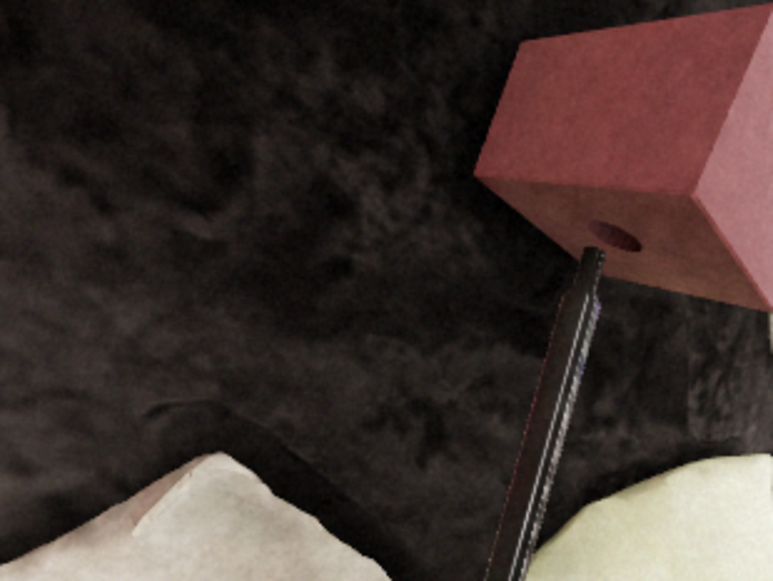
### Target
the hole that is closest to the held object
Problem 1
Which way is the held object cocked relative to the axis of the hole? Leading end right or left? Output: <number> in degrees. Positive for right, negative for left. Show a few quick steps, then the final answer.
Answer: Leading end at (594, 252)
50 mm back along its center line: (542, 443)
If it were straight, that would be at (520, 434)
The difference has a component of 23.5 px right
At about 3.88 px/mm, that's 23.5 / 3.88 = 6.1 mm
Its rear end leans asin(6.1 / 50) = 7° that way, so its leading end points left
So: -7
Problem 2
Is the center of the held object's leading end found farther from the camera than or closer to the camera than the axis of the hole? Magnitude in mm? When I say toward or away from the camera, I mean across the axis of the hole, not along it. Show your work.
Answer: Leading end at (594, 252), hole at (614, 236)
Gap along the axis ≈ 6.0 mm
Pushed straight in, it lands at (604, 228)
Its miss has a component of 3.0 px closer to the camera
Scale that way ≈ 1.27 px/mm
Offset = 3.0 / 1.27 = 2.4 mm
So: Closer, 2.4 mm
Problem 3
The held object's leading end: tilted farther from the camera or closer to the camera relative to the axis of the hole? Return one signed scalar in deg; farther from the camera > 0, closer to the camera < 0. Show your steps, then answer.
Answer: If it were straight, the held object would be seen about 75° from end-on
It's seen about 66° from end-on
Its rear end leans 75 - 66 = 9° closer to the camera, so its leading end points farther from the camera
So: 9
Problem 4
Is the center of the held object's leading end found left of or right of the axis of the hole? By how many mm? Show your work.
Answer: Leading end at (594, 252), hole at (614, 236)
Gap along the axis ≈ 6.0 mm
Pushed straight in, it lands at (604, 228)
Its miss has a component of 12.1 px left
Scale that way ≈ 3.98 px/mm
Offset = 12.1 / 3.98 = 3.0 mm
So: Left, 3.0 mm
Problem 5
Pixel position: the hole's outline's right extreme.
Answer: (642, 250)
